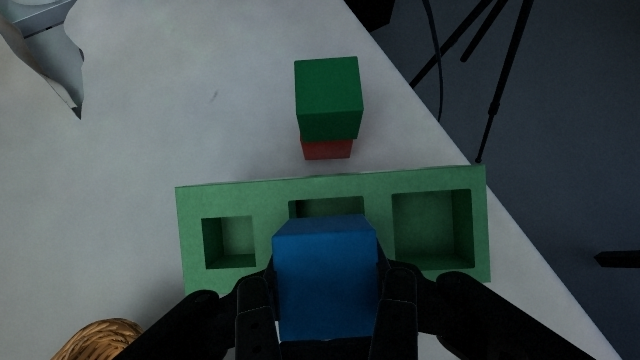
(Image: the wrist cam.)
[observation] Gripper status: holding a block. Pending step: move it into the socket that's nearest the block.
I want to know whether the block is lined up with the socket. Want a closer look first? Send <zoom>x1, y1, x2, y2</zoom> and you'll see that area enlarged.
<zoom>230, 130, 440, 340</zoom>
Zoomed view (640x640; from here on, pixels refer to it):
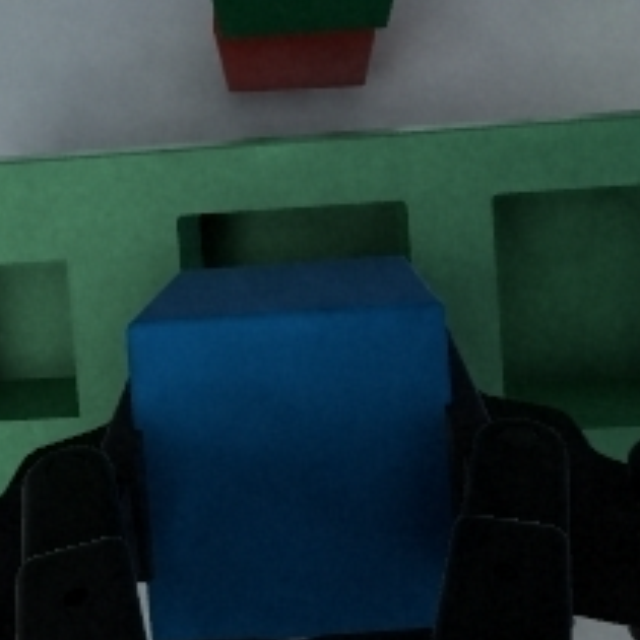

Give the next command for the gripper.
Move the block 1 mm left and 11 mm closer to the camera. Then push it straight in.

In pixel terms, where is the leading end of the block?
(299, 379)

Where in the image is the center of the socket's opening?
(299, 325)

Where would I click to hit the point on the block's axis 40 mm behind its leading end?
(296, 453)

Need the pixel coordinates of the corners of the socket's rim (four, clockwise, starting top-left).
(175, 215), (407, 199), (423, 437), (194, 447)

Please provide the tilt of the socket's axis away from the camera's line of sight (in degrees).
15°

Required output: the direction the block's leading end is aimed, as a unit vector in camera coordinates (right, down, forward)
[0.04, -0.02, 1.00]

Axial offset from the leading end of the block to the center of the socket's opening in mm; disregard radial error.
Can't tell exactly from nearly end-on: roughly 0 to 11 mm. A look from the side would help.

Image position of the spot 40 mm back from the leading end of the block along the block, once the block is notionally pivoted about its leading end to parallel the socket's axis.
(291, 460)

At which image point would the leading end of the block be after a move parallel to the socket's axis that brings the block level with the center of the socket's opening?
(300, 375)
